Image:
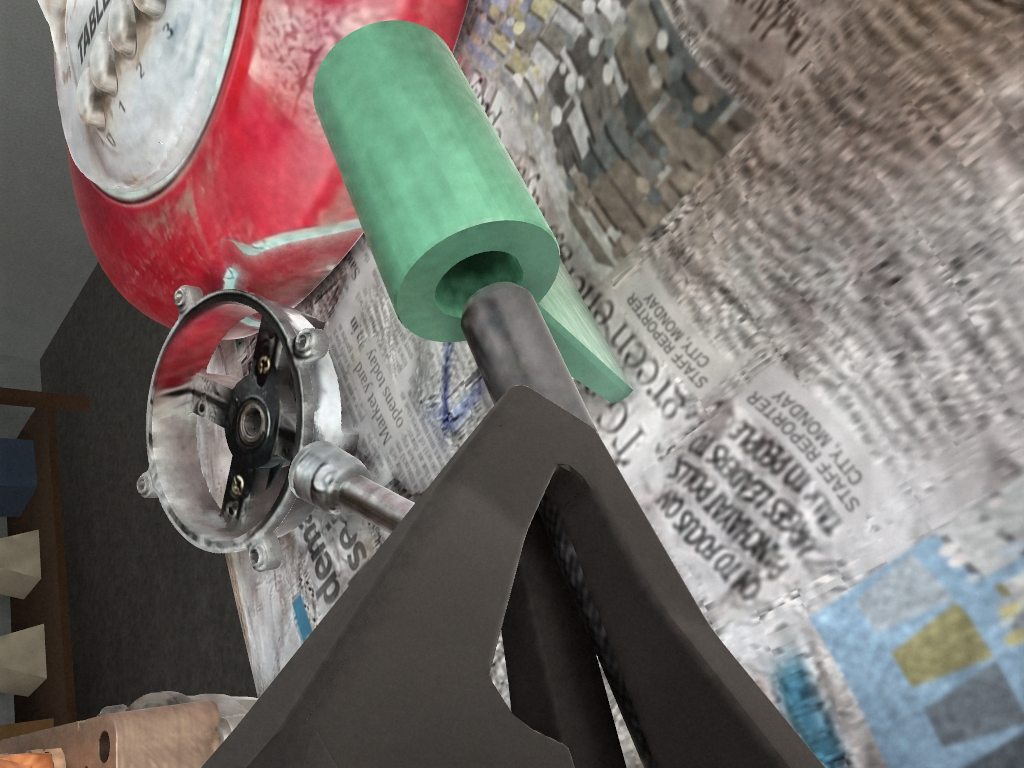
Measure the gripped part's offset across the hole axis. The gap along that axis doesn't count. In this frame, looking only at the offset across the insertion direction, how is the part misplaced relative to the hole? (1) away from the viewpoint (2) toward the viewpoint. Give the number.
1
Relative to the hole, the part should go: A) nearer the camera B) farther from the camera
A
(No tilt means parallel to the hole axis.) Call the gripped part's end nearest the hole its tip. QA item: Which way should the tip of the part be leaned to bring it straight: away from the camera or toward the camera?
The tip should be leaned 4° away from the camera.
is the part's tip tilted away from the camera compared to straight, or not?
no
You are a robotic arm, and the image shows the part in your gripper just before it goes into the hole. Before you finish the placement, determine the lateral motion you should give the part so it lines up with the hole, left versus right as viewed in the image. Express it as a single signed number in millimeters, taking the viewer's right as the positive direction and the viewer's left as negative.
-0.7 mm
